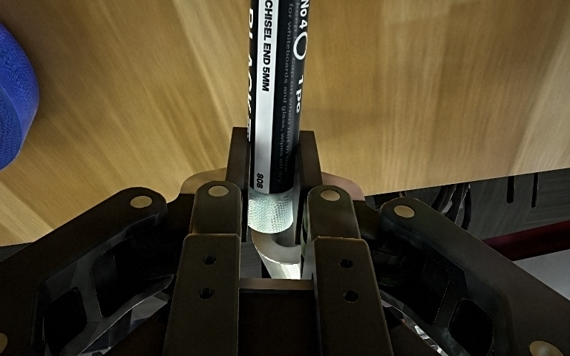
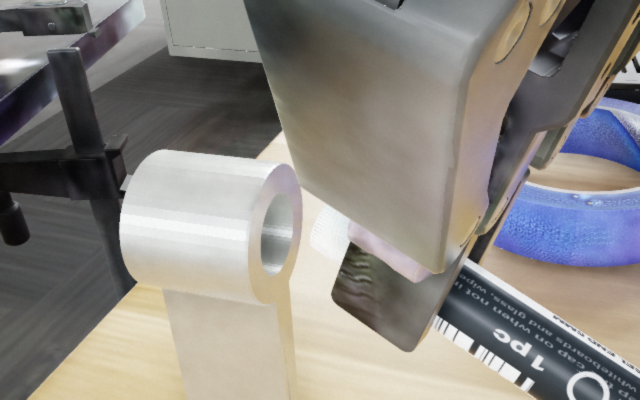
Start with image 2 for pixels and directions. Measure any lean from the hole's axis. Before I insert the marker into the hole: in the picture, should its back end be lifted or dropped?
Lifted

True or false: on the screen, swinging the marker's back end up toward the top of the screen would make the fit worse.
False

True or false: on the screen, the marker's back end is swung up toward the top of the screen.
False

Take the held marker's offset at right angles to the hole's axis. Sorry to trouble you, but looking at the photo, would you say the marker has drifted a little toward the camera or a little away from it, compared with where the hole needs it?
away

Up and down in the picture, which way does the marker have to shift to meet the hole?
Down

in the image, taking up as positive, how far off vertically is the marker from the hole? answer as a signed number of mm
+6.3 mm

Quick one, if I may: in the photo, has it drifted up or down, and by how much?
Up, 6.3 mm
